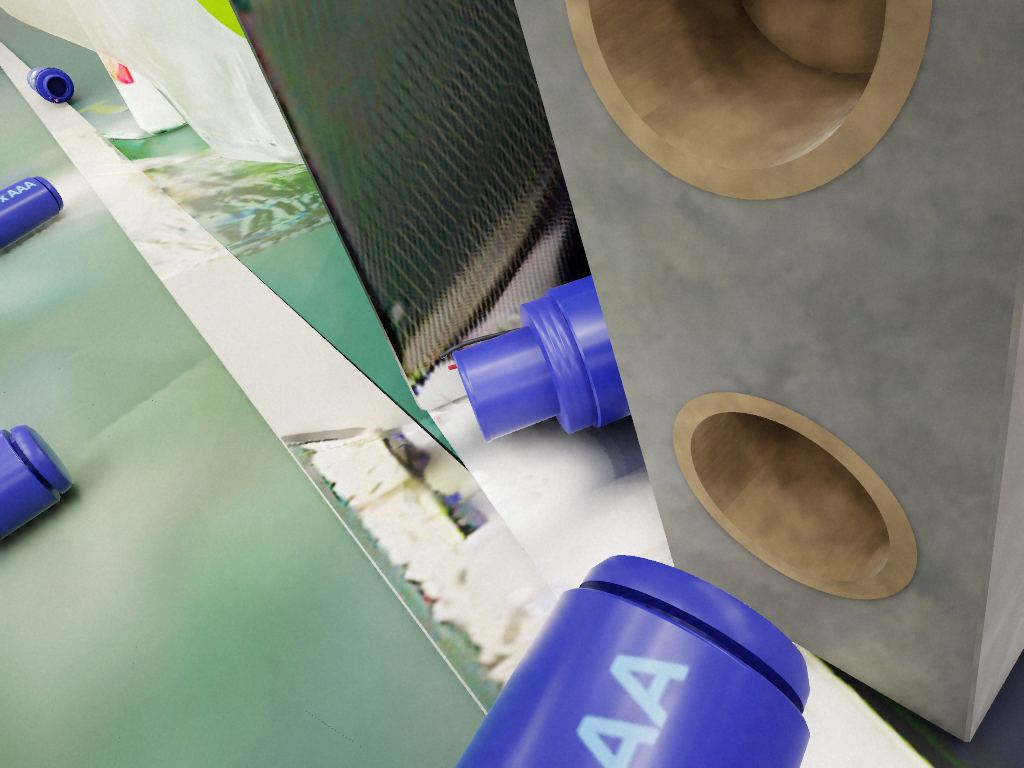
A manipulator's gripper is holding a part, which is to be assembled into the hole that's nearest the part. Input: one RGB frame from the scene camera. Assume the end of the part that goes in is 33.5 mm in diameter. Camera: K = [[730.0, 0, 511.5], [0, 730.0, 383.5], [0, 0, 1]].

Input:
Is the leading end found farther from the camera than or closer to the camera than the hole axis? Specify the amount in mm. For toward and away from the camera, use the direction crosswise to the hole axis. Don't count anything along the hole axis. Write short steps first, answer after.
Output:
Leading end at x=700, y=612, hole at x=780, y=498
Gap along the axis ≈ 30.1 mm
Pushed straight in, it lands at x=826, y=462
Its miss has a component of 56.3 px closer to the camera
Scale that way ≈ 3.7 px/mm
Offset = 56.3 / 3.7 = 15.2 mm
Answer: 15.2 mm closer
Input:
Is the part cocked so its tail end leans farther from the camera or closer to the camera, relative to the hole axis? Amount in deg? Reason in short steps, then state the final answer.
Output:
If it were straight, the part would be seen about 68° from end-on
It's seen about 73° from end-on
Its tail end leans 73 - 68 = 5° farther from the camera, so its leading end points closer to the camera
Answer: 5 degrees farther
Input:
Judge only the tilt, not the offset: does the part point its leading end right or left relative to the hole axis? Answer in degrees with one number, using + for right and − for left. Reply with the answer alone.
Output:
-13
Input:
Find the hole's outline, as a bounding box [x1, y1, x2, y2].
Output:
[691, 412, 889, 581]
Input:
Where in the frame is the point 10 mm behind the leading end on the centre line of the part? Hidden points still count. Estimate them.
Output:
x=666, y=684
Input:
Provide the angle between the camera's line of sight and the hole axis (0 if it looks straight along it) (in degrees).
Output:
58
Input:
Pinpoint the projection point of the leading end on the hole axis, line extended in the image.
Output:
x=665, y=633
